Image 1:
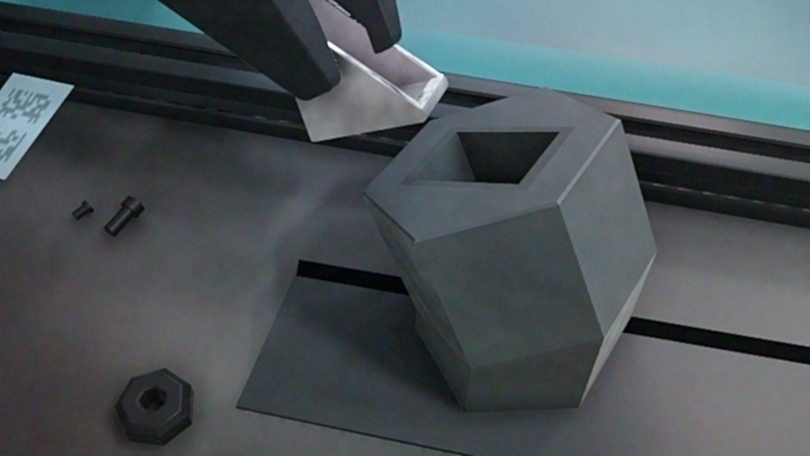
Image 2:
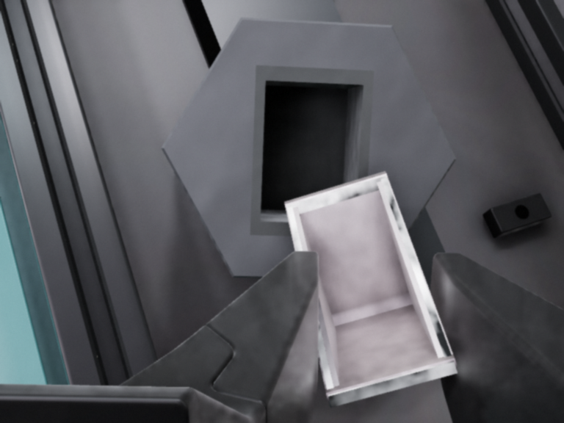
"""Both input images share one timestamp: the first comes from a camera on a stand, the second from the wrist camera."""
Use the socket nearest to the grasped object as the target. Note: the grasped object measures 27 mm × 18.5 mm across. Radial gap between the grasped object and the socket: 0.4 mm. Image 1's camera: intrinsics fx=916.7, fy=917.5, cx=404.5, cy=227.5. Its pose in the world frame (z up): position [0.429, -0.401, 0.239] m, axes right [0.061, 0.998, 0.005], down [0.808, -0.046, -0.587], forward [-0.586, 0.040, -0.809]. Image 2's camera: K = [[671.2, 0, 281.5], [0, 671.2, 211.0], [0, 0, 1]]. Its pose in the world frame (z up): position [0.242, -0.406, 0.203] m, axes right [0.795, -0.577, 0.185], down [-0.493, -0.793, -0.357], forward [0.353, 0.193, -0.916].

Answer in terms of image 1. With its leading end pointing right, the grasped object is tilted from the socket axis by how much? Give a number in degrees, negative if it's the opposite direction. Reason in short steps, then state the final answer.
Leading end at [381, 114]
20 mm back along its center line: [352, 27]
If it were straight, that would be at [345, 32]
The difference has a component of 7.6 px right
At about 4.79 px/mm, that's 7.6 / 4.79 = 1.6 mm
Its tail end leans asin(1.6 / 20) = 5° that way, so its leading end points left
Answer: -5

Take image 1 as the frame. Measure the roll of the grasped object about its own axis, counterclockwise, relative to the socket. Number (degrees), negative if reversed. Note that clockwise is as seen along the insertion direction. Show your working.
Across its leading end, its midline runs from [327, 124] to [438, 103]
Matched to the socket, that would run from [337, 115] to [429, 112]
So it's rolled about 20° counterclockwise
Answer: 20

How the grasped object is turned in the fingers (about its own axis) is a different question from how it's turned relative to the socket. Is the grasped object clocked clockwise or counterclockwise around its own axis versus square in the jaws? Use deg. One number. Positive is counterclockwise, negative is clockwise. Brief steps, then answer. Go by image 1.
Across its leading end, its midline runs from [327, 124] to [438, 103]
Square in the fingers, that would run from [335, 116] to [430, 111]
So it's rolled about 17° counterclockwise
Answer: 17

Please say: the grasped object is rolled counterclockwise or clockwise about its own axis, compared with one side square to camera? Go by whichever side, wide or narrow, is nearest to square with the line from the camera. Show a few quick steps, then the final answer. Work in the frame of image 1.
Across its leading end, its midline runs from [327, 124] to [438, 103]
Square to the camera, that would run from [322, 134] to [439, 94]
So it's rolled about 25° clockwise
Answer: Clockwise

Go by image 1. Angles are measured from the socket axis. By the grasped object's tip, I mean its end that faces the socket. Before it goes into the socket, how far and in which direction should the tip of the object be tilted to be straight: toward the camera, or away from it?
6° away from the camera

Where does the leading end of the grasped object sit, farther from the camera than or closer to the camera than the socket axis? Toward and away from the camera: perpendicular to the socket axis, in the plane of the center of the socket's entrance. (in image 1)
Farther

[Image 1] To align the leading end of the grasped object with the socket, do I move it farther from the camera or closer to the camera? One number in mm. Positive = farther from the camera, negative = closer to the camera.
-6.9
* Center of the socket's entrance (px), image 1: [485, 156]
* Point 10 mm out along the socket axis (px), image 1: [471, 117]
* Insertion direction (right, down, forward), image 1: [0.36, 0.79, 0.51]
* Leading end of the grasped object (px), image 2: [356, 256]
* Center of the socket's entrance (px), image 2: [311, 153]
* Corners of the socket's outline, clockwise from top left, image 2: [265, 80], [363, 84], [355, 224], [260, 221]
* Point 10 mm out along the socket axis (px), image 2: [317, 156]
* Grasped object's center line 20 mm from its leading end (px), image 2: [362, 284]
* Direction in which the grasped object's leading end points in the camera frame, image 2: [0.06, -0.14, 0.99]
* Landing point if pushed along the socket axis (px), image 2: [342, 241]
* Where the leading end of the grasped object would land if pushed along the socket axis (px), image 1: [406, 173]

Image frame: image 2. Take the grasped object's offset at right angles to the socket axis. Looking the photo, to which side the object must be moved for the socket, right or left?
Left

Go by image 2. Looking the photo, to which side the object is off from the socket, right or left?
Right

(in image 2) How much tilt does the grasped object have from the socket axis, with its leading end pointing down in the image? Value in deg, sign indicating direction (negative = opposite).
0
